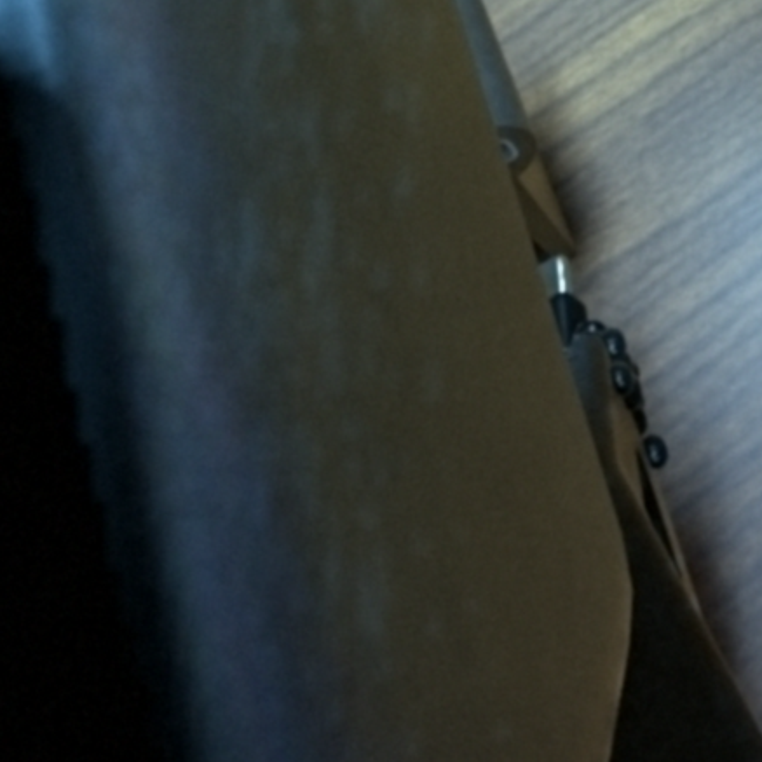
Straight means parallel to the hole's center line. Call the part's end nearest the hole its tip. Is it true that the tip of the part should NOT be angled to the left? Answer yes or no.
no

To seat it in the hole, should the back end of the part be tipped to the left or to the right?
right

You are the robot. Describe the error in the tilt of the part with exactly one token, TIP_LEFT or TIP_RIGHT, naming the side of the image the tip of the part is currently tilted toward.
TIP_RIGHT

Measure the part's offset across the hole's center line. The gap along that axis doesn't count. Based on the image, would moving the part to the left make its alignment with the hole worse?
No

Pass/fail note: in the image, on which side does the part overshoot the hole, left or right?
Right

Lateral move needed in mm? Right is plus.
-5.1 mm

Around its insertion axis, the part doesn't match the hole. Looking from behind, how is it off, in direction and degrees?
Counter-clockwise by 18.5°

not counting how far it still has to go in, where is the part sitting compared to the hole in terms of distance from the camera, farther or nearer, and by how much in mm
farther, 5.4 mm

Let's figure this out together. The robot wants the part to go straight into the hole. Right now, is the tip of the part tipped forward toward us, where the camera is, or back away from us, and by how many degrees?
Back away from us, 13.4 degrees.
